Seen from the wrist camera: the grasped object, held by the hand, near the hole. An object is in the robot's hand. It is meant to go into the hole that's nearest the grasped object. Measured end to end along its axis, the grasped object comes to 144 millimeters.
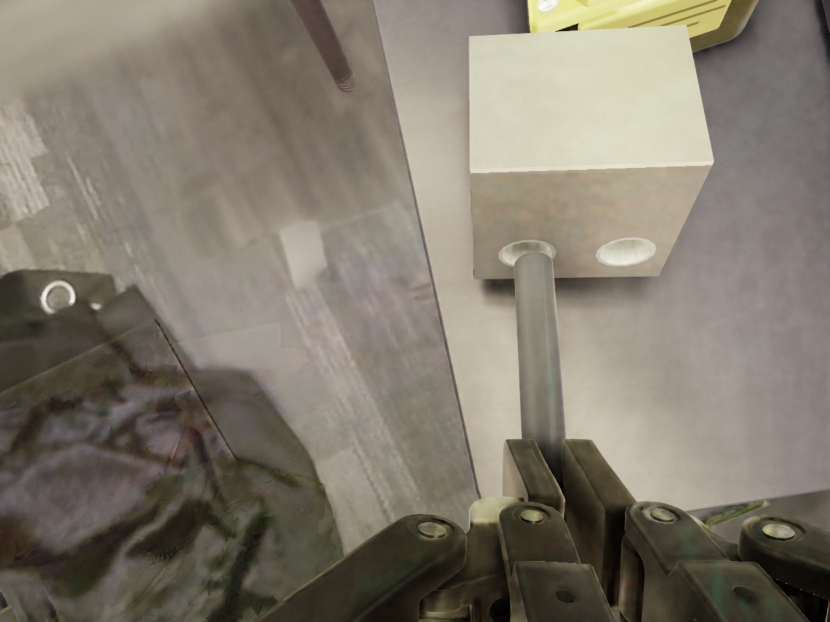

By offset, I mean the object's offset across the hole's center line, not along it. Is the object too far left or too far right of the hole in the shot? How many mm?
Right, 2 mm

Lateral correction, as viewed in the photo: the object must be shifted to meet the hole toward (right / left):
Left

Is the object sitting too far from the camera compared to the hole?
Yes

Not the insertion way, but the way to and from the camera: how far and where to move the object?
2 mm closer to the camera

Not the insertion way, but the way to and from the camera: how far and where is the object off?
2 mm too far from the camera
